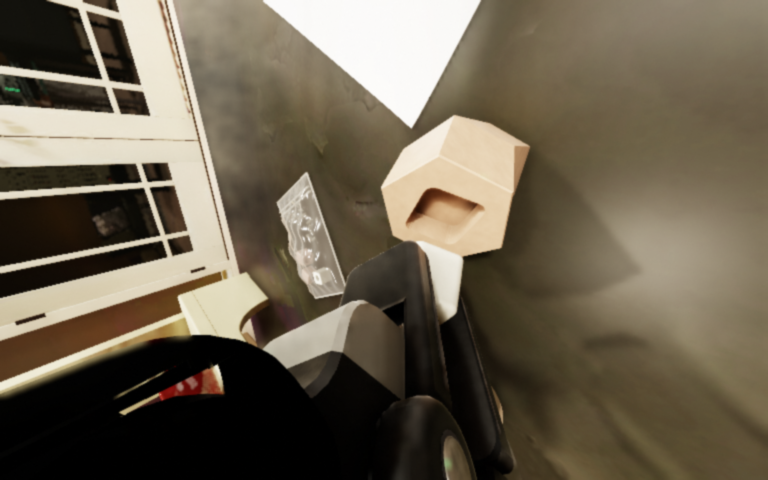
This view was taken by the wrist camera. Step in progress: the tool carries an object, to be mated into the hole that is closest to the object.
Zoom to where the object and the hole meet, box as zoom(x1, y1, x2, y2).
zoom(360, 160, 520, 320)
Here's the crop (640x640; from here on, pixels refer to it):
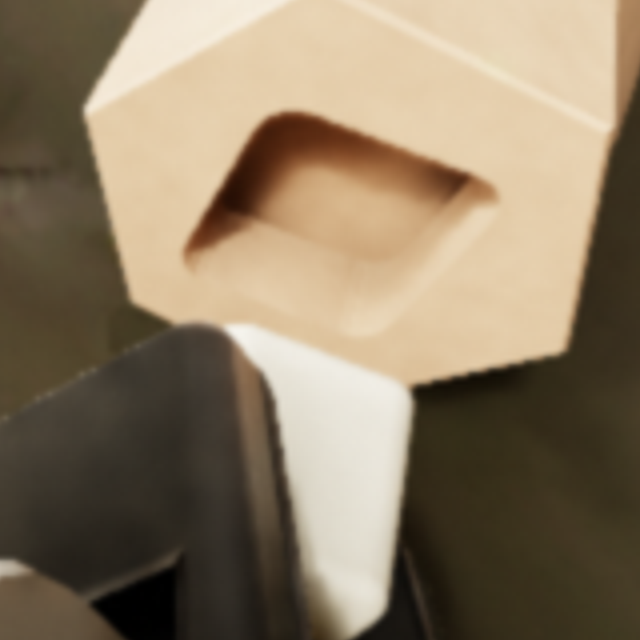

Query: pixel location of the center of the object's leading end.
(270, 415)

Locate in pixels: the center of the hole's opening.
(325, 234)

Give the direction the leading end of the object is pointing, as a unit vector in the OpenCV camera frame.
[0.32, -0.66, 0.68]

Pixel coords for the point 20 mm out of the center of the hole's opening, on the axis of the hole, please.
(272, 415)

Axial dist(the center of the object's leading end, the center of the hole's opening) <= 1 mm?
no

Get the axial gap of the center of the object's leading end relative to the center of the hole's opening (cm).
2.00

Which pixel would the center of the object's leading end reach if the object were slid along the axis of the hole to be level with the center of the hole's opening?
(323, 233)

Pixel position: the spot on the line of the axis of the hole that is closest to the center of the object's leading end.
(272, 415)

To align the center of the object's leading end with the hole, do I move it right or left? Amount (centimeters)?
0.02 cm right

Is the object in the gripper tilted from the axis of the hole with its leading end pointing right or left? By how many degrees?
1 degree left

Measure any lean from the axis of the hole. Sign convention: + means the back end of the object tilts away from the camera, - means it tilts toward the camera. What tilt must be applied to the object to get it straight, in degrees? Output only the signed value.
+6

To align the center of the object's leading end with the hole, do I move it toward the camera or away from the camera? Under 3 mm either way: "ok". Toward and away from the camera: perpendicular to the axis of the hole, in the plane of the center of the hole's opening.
ok

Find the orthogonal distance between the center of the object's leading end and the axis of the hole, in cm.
0.02
